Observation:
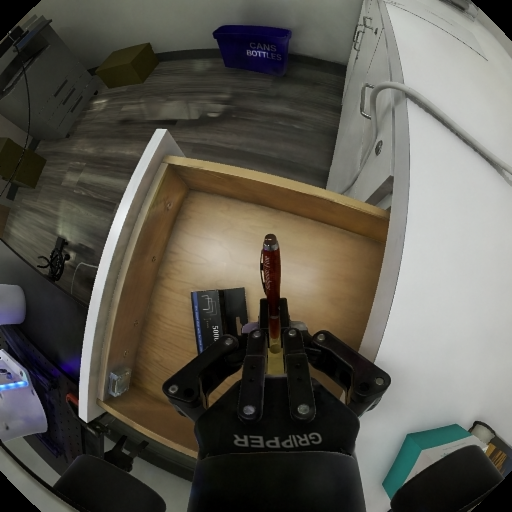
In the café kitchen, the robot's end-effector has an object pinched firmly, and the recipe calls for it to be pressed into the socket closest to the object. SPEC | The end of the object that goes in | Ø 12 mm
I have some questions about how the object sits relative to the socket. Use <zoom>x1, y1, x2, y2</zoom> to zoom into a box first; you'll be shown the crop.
<zoom>230, 280, 330, 380</zoom>
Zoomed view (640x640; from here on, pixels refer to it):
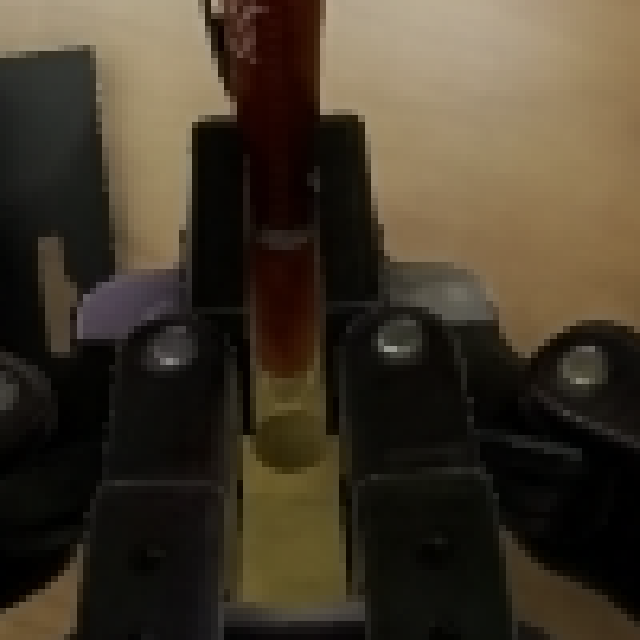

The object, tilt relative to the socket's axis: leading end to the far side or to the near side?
far side

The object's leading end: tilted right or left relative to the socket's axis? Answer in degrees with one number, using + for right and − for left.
-1
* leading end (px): x=288, y=397
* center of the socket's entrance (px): x=292, y=440
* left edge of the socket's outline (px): x=250, y=443
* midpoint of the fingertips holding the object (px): x=280, y=171
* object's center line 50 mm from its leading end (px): x=281, y=224
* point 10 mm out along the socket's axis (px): x=289, y=401
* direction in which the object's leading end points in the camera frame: [0.08, 0.77, 0.64]
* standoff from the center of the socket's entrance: 9 mm
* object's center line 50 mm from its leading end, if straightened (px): x=273, y=164
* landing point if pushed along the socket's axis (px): x=290, y=432
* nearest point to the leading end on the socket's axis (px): x=290, y=406
